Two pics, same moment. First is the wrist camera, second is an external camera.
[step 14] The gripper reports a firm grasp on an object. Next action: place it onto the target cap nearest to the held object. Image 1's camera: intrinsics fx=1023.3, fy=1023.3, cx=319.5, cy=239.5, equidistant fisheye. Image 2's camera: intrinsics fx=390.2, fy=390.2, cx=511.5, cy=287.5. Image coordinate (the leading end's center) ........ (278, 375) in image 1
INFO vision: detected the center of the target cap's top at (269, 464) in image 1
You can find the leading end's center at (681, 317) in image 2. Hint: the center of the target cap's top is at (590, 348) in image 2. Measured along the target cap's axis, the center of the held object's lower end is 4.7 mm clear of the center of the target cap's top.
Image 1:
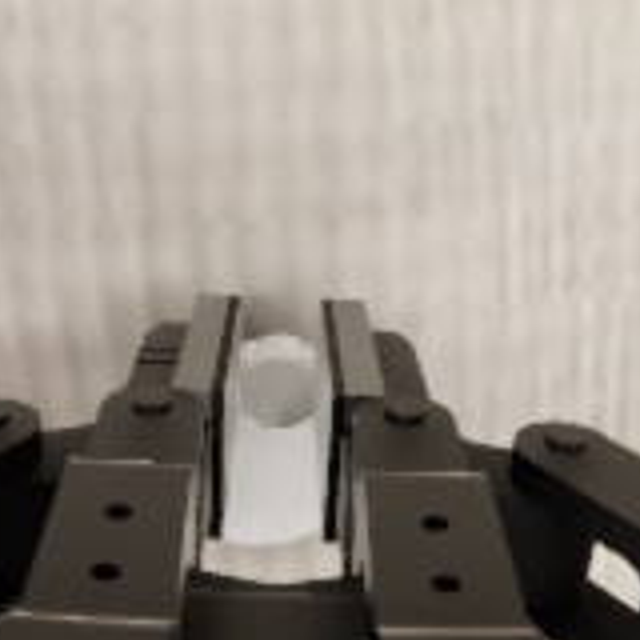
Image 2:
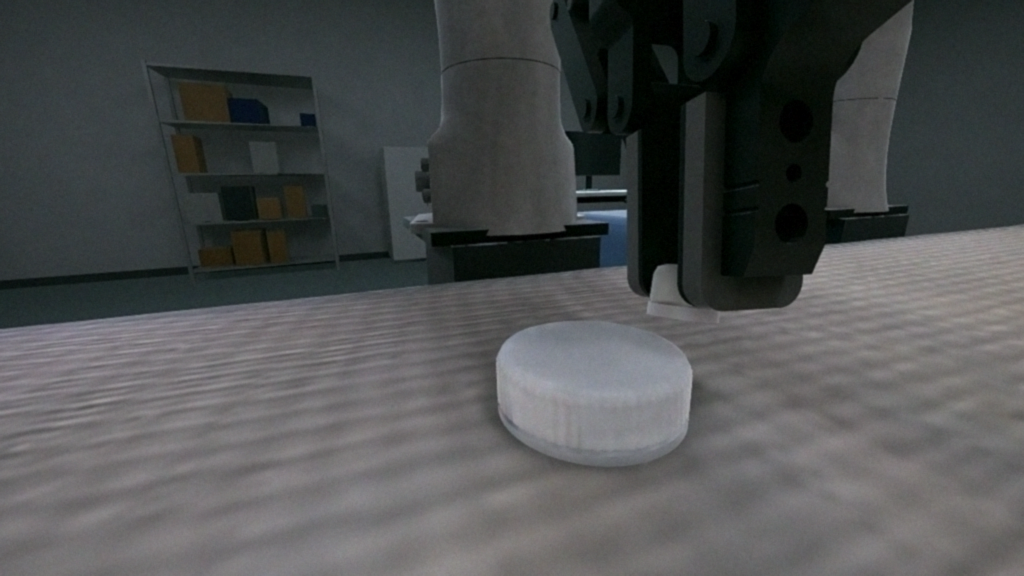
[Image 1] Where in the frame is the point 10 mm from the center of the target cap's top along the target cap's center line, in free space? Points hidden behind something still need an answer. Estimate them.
(278, 495)

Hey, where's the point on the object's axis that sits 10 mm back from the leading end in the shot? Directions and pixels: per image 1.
(277, 394)

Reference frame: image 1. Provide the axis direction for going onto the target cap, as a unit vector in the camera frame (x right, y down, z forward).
[-0.19, -0.34, 0.92]

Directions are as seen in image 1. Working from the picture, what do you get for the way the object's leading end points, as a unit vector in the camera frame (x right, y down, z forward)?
[-0.02, -0.17, 0.99]

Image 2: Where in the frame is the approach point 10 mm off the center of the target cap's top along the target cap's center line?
(592, 301)

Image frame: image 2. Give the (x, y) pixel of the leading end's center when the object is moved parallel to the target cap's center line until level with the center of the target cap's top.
(679, 338)

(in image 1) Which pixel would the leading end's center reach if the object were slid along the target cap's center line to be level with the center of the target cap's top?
(274, 362)

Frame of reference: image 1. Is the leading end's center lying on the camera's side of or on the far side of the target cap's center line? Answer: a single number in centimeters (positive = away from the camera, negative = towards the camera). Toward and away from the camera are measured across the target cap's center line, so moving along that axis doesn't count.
-1.95

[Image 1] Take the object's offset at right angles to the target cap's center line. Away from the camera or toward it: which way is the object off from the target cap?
toward

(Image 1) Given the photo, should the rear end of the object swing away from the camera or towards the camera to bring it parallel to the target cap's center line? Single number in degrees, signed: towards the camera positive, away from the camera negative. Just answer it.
-12.4

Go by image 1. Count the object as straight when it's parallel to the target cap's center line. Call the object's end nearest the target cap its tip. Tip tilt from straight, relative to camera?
12.4° away from the camera.

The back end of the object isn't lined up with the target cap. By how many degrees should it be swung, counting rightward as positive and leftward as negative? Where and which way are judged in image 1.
+7.1°

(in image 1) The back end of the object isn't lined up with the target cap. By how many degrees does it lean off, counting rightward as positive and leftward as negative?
-7.1°
